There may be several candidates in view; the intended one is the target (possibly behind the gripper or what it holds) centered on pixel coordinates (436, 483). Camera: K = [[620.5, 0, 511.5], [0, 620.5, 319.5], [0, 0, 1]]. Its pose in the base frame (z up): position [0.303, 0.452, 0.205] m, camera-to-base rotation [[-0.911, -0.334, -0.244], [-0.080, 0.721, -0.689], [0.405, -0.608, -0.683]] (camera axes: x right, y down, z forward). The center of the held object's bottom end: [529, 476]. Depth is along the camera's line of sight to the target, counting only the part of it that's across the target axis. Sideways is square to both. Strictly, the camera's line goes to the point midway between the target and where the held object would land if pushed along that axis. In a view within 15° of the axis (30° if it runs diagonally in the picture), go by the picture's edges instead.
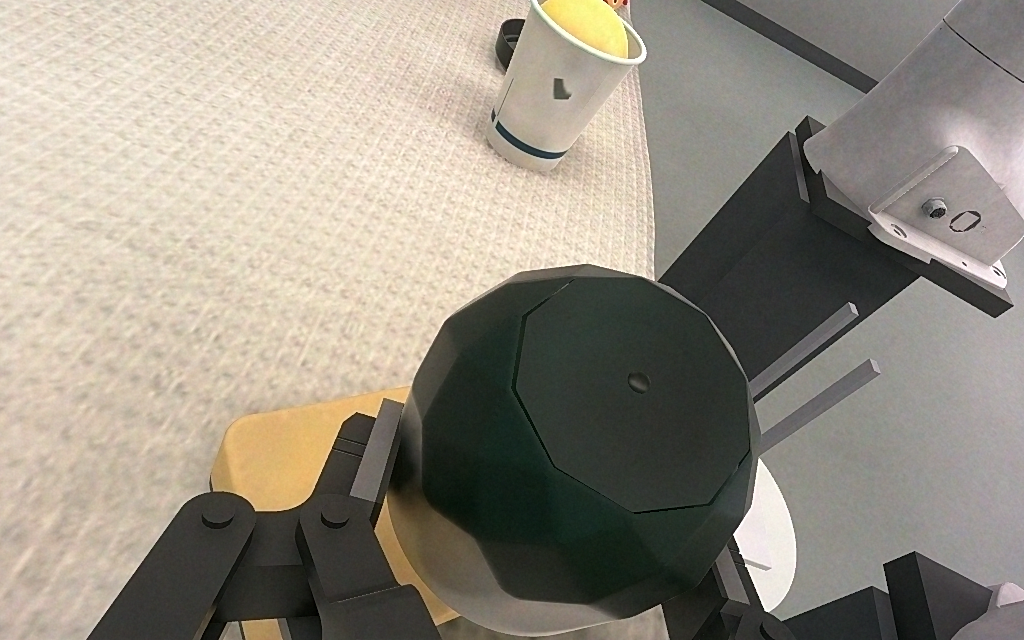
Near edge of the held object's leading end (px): [434, 595]
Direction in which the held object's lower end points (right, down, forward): [-0.26, 0.47, 0.84]
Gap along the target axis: 37.0 mm
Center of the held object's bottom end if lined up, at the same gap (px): [480, 425]
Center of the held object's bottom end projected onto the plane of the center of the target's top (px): [478, 529]
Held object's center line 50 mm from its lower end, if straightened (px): [629, 374]

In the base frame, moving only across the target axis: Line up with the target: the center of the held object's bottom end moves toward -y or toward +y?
-y

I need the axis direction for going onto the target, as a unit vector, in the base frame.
[0.00, 0.00, -1.00]

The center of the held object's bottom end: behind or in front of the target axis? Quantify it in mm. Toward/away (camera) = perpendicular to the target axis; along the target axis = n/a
In front, 1.9 mm

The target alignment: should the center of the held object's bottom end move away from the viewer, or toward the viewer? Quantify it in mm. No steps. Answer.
Away, 1.9 mm

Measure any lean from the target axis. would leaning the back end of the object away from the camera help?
yes

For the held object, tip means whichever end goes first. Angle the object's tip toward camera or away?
toward

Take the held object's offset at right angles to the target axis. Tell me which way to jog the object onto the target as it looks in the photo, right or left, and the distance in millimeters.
Left, 19.1 millimeters
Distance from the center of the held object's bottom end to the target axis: 19.2 mm
